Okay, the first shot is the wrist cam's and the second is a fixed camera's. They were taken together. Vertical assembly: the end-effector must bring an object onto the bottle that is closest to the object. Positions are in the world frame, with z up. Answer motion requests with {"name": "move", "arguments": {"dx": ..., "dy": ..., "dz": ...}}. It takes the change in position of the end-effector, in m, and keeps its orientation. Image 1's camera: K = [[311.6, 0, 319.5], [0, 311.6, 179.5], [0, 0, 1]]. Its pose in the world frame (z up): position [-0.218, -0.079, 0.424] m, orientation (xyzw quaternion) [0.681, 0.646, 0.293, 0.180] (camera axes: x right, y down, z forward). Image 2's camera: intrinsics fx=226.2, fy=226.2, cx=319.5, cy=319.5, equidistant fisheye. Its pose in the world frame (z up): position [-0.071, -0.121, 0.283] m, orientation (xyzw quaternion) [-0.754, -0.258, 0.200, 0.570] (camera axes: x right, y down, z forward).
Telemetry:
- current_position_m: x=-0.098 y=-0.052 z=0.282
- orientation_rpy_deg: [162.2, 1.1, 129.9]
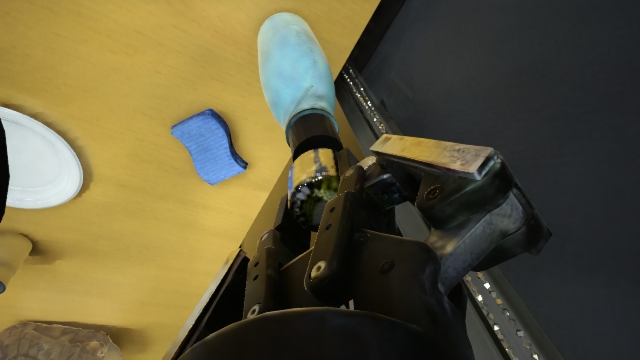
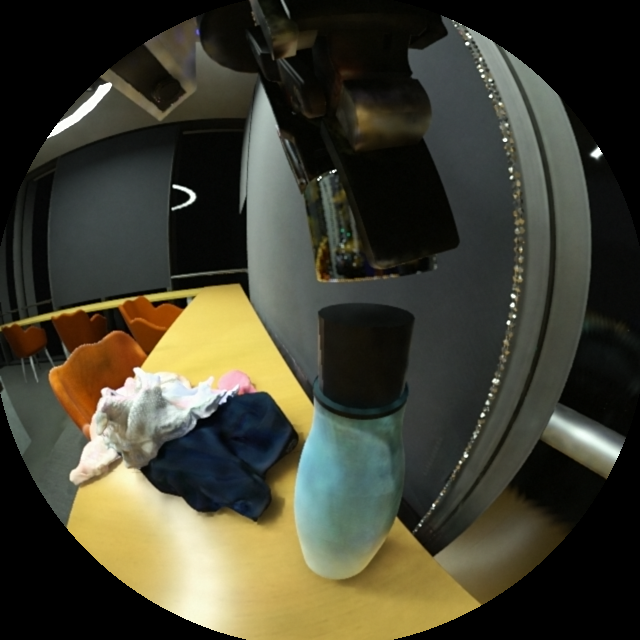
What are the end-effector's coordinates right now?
x=-0.098 y=-0.052 z=0.282
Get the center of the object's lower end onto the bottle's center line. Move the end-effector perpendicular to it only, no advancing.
{"name": "move", "arguments": {"dx": -0.004, "dy": 0.001, "dz": 0.000}}
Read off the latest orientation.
[162.2, 1.1, 129.9]
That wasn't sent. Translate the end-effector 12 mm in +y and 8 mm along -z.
{"name": "move", "arguments": {"dx": 0.000, "dy": 0.012, "dz": -0.008}}
